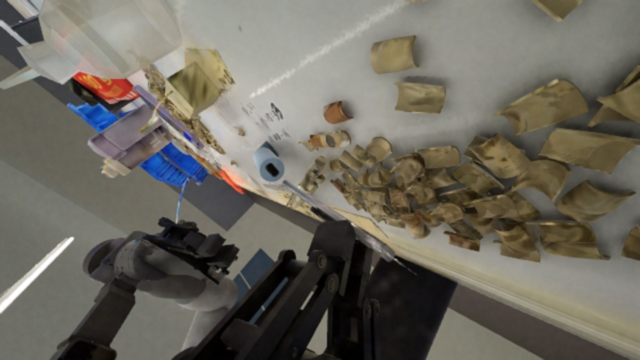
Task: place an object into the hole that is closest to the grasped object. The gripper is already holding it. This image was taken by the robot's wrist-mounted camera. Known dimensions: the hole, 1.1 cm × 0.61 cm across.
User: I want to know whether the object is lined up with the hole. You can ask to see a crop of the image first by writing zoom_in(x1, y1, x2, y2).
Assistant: zoom_in(240, 130, 340, 230)
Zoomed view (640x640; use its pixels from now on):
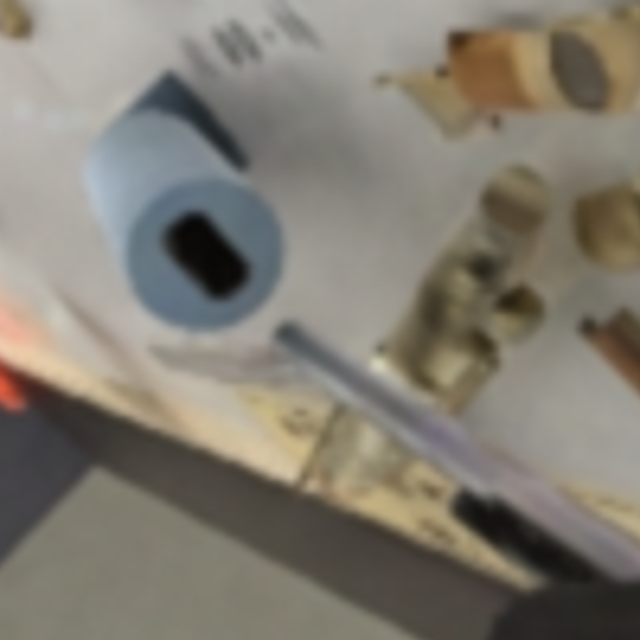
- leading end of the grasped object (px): (304, 350)
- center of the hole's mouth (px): (207, 257)
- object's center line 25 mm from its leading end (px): (386, 406)
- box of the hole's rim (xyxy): [168, 217, 245, 295]
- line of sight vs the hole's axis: 18°
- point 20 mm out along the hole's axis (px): (238, 303)
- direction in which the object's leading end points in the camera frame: [-0.51, -0.24, 0.83]

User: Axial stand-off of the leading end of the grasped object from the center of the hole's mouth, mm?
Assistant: Unclear at this size: about 0 to 6 mm. A closer look would settle it.
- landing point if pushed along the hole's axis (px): (298, 342)

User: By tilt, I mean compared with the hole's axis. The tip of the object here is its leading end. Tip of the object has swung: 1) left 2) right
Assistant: 1

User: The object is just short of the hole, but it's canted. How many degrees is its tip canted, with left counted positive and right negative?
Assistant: +8°

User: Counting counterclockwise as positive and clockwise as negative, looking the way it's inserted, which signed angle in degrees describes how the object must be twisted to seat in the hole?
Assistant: -8°

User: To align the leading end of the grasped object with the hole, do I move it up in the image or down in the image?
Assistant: up

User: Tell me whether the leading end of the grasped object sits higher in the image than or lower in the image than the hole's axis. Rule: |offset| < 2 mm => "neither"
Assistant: lower

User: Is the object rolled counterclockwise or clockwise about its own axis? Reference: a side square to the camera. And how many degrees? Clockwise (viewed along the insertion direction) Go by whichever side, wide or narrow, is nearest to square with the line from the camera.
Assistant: clockwise, 5°
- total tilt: 9°
